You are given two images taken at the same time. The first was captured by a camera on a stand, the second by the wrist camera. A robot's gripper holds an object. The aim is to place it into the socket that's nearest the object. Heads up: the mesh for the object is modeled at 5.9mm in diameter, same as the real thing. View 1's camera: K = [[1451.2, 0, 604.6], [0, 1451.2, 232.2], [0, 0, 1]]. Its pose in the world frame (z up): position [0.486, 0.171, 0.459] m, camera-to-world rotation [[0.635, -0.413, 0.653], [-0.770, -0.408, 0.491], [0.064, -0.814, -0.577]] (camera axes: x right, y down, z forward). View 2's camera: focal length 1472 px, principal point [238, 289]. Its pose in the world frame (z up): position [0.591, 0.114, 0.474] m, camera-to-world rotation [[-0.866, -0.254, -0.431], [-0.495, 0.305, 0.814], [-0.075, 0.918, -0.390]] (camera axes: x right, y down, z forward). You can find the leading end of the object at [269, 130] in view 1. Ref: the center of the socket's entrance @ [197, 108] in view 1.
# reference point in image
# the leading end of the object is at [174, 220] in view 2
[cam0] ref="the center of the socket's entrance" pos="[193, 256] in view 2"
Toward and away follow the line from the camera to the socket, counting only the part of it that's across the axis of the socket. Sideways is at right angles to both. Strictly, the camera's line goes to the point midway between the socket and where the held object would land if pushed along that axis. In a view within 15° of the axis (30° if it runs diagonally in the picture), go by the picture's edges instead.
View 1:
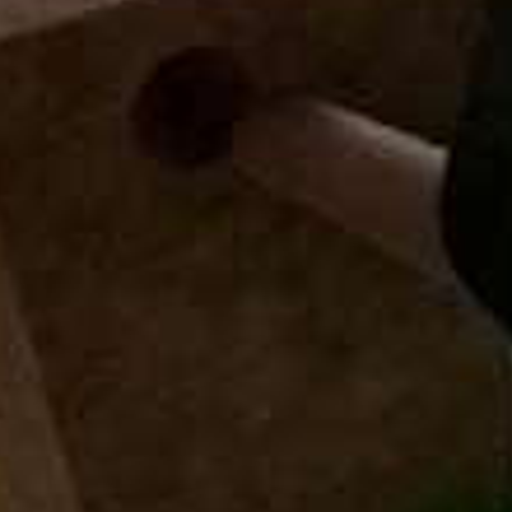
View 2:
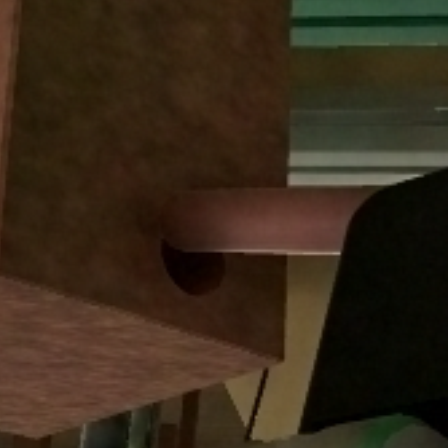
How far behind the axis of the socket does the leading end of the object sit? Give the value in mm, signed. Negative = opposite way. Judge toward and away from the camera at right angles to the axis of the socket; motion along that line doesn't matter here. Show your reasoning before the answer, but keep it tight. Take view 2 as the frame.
View 2: leading end at [174, 220], socket at [193, 256]
View 1: leading end at [269, 130], socket at [197, 108]
Let g be the gap along the axis, d the offset away from view 2's camera, and s the offset downward in view 2
s ≈ -4.1 mm
In view 2 it looks -0.4 mm out along the axis: 0.69 g + 0.72 d + 0.01 s = -0.4
In view 1 it looks -2.1 mm across the axis (down is positive): 1.0 d + 0.07 s = -2.1
Solving: g = 1.4 mm, d = -1.8 mm
So: -1.8
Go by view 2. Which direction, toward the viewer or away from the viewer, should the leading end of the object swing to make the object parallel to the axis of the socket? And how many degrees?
Toward, 8 deg
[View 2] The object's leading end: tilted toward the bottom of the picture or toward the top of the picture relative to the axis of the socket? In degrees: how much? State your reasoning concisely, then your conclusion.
Leading end at [174, 220]
20 mm back along its center line: [311, 220]
If it were straight, that would be at [315, 158]
The difference has a component of 55.3 px toward the bottom of the picture
At about 11.2 px/mm, that's 55.3 / 11.2 = 4.9 mm
Its tail end leans asin(4.9 / 20) = 14° that way, so its leading end points toward the top of the picture
So: Up, 14 deg
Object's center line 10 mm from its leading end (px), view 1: [340, 164]
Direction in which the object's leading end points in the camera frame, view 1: [-0.58, -0.25, 0.77]
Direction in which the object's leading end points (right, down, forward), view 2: [-0.64, -0.03, 0.76]
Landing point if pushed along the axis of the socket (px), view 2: [165, 224]
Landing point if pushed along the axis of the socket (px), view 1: [259, 120]
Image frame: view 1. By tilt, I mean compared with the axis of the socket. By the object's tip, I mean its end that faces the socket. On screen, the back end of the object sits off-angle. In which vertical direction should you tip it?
Down
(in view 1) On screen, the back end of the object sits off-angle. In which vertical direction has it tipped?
Up
